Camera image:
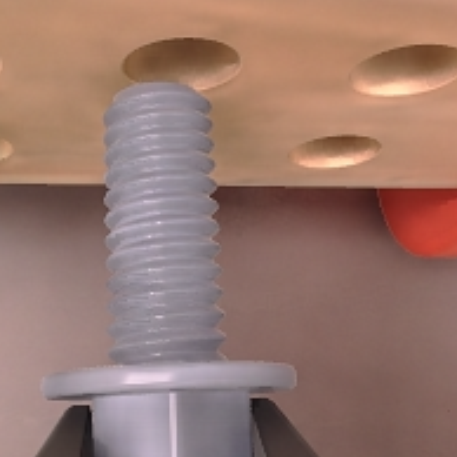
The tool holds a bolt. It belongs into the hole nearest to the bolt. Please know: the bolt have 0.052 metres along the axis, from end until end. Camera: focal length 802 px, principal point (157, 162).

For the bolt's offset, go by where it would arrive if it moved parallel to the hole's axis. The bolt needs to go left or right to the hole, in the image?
Right
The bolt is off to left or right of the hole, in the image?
Left
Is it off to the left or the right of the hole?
left
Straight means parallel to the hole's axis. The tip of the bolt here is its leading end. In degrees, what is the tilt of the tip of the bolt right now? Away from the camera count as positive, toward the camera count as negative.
-2°
